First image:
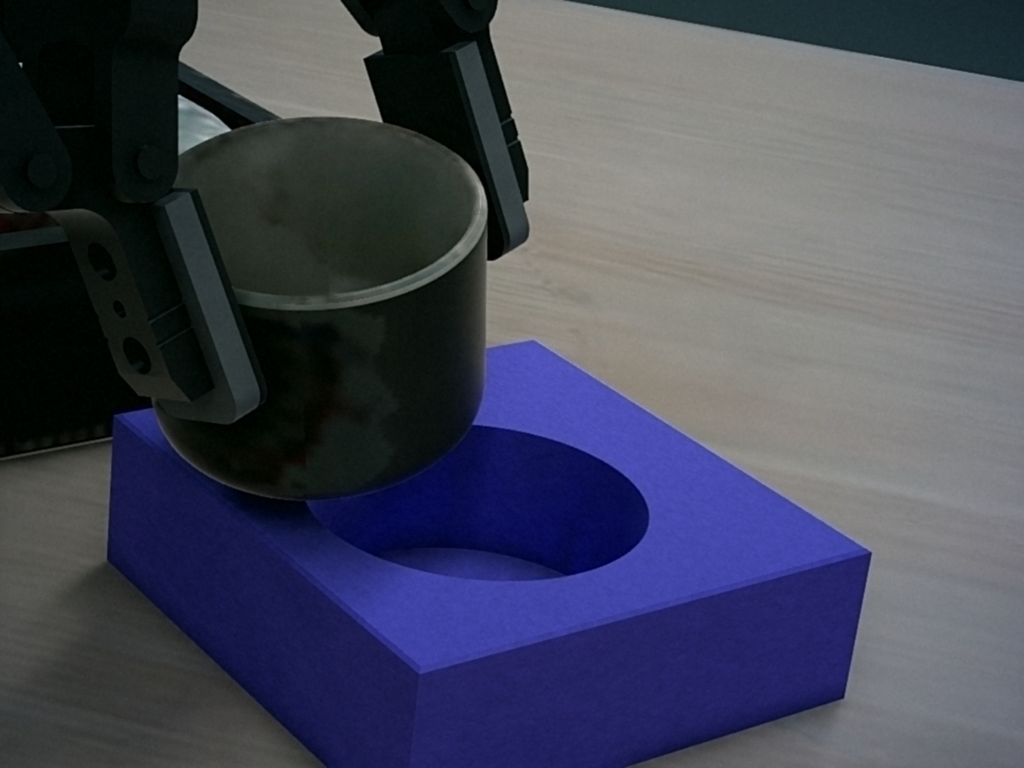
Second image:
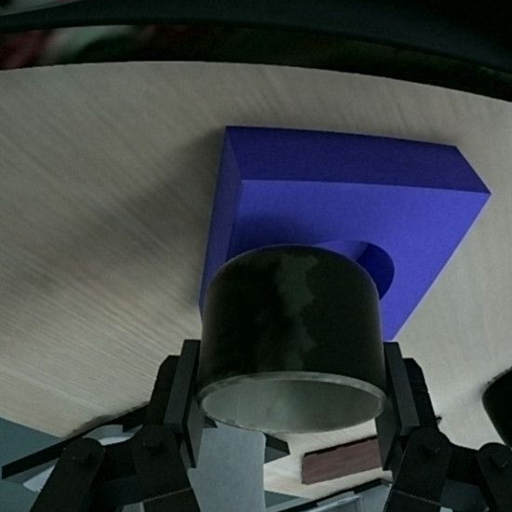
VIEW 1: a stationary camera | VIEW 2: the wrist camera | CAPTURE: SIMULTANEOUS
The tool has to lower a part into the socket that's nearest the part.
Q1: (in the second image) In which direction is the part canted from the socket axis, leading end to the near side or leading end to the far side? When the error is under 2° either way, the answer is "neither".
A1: neither
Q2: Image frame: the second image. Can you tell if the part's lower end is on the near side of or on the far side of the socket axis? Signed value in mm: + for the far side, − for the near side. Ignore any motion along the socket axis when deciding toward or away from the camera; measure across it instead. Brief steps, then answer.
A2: The second image: leading end at [291, 286], socket at [323, 292]
The first image: leading end at [320, 412], socket at [477, 497]
Let g be the gap along the axis, d the offset away from the second image's camera, and s the offset to the right in the second image
s ≈ -10.3 mm
In the second image it looks -5.5 mm out along the axis: 0.83 g + 0.55 d + 0.02 s = -5.5
In the first image it looks -29.0 mm across the axis (right is positive): 0.9 d + 0.43 s = -29.0
Solving: g = 11.7 mm, d = -27.3 mm
Answer: -27.3
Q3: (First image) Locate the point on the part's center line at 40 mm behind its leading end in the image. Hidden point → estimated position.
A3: [311, 221]
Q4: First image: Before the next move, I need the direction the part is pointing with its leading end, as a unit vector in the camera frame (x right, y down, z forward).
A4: [-0.01, 0.80, 0.60]
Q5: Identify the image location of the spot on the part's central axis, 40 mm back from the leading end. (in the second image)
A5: [291, 398]
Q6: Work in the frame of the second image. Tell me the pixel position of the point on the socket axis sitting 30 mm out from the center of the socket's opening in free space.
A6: [345, 356]
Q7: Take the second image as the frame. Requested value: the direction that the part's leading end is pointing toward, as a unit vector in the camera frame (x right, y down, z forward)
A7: [0.04, -0.86, 0.51]
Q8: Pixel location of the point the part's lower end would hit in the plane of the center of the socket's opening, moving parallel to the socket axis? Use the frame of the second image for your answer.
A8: [283, 261]
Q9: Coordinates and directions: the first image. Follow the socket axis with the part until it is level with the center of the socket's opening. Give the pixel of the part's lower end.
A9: [315, 472]
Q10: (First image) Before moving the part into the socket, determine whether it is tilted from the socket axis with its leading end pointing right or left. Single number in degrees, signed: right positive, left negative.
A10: 5
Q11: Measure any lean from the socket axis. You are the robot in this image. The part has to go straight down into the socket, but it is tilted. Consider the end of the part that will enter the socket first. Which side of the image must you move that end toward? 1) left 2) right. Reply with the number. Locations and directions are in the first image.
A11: 1
